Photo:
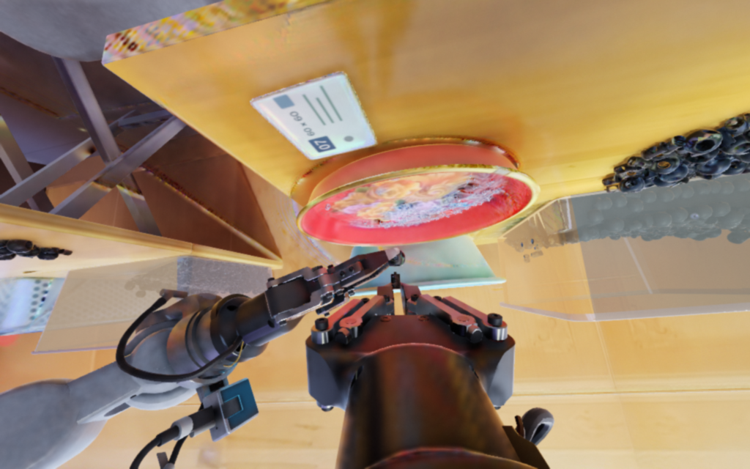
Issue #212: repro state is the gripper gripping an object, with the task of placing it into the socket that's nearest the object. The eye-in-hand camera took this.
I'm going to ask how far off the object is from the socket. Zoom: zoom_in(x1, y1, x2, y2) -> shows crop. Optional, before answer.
zoom_in(330, 230, 430, 330)
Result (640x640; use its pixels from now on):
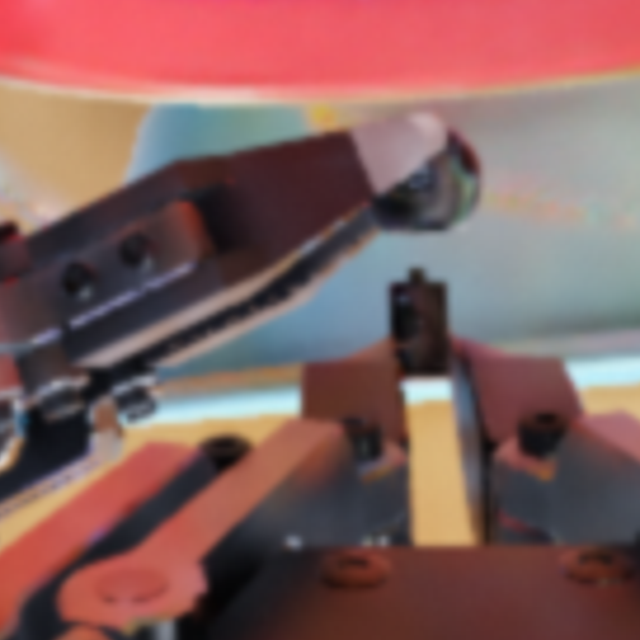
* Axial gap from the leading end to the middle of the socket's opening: 6 mm
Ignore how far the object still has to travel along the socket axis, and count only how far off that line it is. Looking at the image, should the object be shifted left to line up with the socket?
No
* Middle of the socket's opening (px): (426, 229)
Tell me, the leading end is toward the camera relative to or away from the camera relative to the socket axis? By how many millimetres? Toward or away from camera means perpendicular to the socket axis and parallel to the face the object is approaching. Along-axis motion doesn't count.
Can't tell exactly from this view: somewhere between 14 mm toward and 13 mm away. I'd look again from closer, or from another side.
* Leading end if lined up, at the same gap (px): (430, 271)
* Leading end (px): (416, 269)
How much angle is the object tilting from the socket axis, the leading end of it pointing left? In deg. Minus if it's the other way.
-3
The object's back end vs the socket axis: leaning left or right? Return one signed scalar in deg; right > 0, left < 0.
-3
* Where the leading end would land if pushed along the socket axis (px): (411, 225)
